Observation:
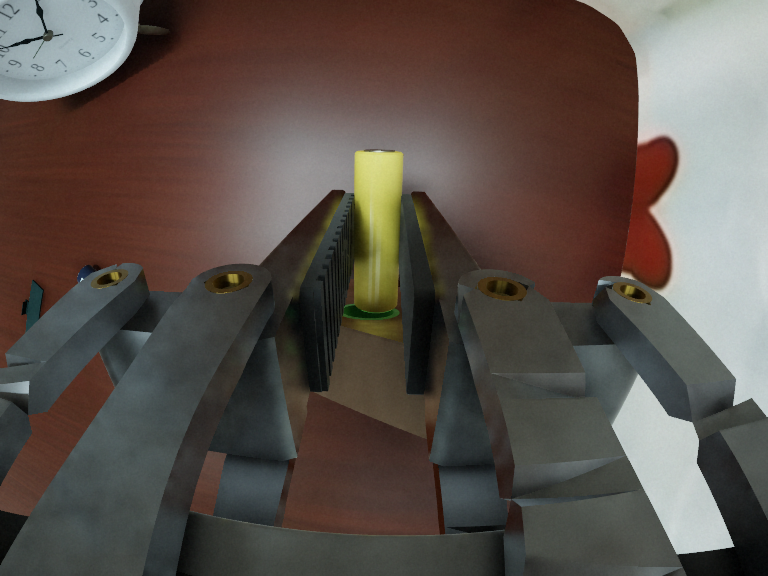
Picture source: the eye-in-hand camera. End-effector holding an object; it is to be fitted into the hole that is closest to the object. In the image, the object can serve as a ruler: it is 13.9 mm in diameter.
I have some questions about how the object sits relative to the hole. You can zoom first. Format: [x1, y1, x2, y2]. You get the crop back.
[260, 150, 480, 370]
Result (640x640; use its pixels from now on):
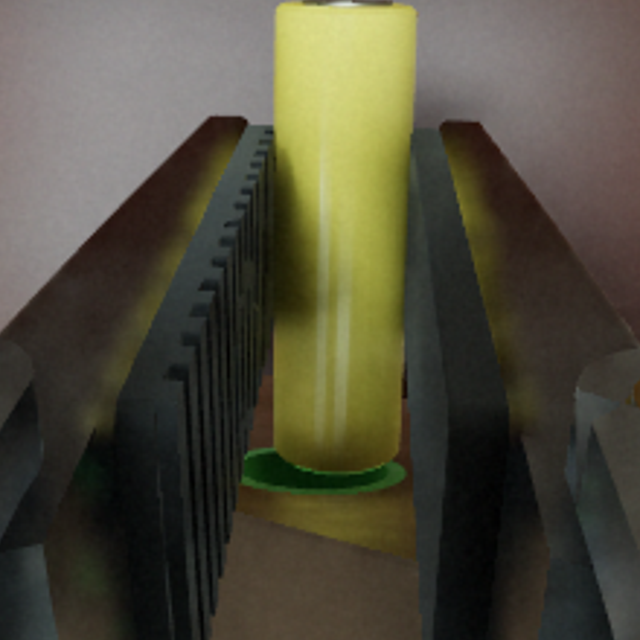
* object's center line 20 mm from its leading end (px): (340, 289)
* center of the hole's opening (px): (312, 468)
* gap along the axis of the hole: 1.7 mm
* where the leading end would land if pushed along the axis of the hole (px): (336, 474)
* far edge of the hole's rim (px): (313, 450)

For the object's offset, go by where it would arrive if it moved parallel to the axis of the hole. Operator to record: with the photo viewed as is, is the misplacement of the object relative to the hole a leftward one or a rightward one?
Rightward

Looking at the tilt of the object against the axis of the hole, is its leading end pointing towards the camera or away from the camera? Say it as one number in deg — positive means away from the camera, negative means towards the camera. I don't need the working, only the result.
13

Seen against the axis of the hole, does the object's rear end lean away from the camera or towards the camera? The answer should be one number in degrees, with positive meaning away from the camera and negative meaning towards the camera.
-13

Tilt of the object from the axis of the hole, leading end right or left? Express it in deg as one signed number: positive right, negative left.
1
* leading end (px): (336, 459)
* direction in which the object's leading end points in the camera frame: [-0.03, 0.91, 0.40]
